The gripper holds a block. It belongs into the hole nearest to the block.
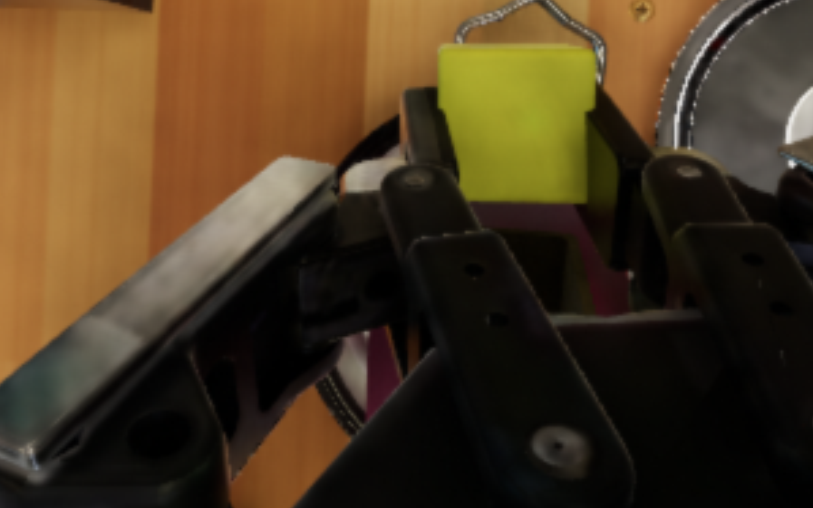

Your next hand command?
Swing the block's back end 3 deg right and 11 deg closer to the camera, pivoting on its leading end. Roll it 2 deg clockwise, as seen from its back end. Shift the block 1 mm left and 8 mm closer to the camera. Then guide it straight in.
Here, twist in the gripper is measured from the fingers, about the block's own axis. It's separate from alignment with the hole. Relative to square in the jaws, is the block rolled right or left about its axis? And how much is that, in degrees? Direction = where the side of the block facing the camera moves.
6 deg left
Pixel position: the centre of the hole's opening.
[494, 266]
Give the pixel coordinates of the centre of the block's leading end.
[508, 187]
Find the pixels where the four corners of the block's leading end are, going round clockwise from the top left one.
[437, 173], [569, 175], [593, 205], [436, 202]
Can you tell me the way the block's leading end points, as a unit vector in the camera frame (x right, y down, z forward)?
[0.00, 1.00, 0.09]
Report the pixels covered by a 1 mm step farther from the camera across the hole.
2.4
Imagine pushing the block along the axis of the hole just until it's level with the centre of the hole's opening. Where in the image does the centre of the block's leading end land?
[503, 250]
